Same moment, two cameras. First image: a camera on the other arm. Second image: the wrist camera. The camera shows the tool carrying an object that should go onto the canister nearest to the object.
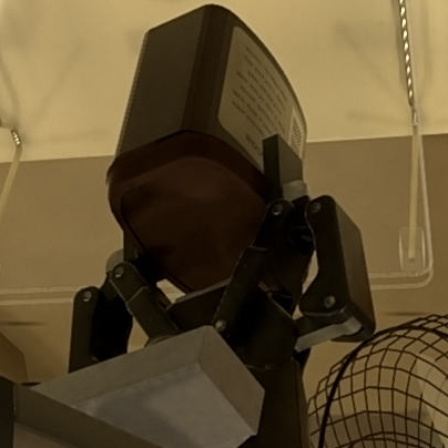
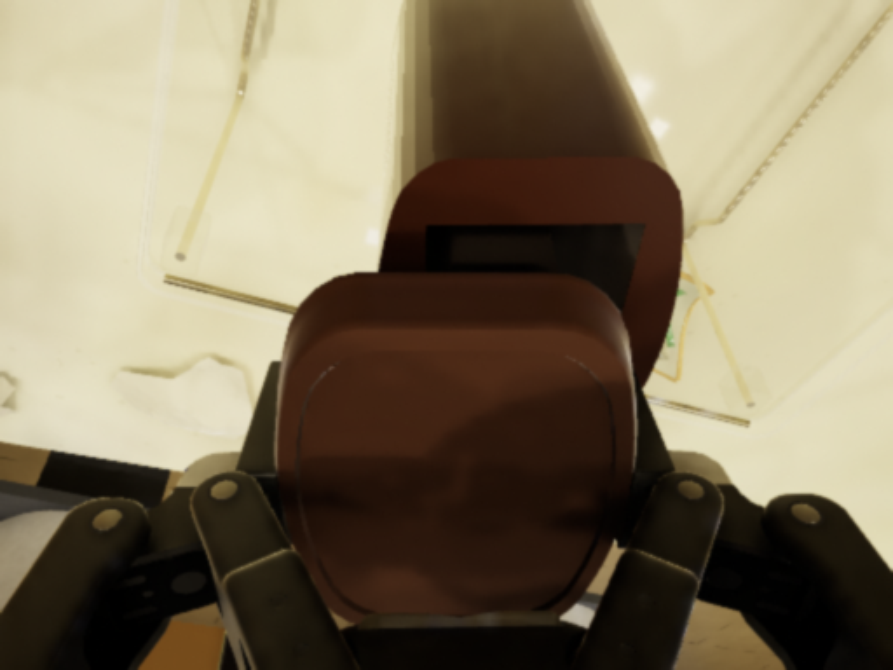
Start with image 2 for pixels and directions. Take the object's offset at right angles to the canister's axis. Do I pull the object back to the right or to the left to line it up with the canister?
right
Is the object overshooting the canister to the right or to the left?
left
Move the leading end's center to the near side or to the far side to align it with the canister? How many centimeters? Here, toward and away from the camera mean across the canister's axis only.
1.1 cm to the near side
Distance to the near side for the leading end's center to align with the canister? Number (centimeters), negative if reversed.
1.1
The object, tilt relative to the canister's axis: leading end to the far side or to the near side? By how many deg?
6.1° to the far side
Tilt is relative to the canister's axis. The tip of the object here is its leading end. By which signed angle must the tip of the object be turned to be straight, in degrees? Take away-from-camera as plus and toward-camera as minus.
-6.1°
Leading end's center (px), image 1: (213, 220)
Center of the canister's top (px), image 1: (205, 215)
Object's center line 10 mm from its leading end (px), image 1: (212, 236)
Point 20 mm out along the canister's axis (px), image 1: (200, 244)
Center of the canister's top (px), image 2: (521, 339)
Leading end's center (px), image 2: (453, 463)
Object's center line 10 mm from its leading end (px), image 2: (454, 502)
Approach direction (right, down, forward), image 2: [-0.03, -0.71, 0.70]
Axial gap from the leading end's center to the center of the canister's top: 2.4 cm
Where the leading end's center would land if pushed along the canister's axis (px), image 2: (449, 378)
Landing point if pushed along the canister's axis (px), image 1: (219, 185)
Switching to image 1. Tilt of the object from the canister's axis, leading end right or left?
Left
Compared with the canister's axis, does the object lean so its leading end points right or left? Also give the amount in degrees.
4.7° left
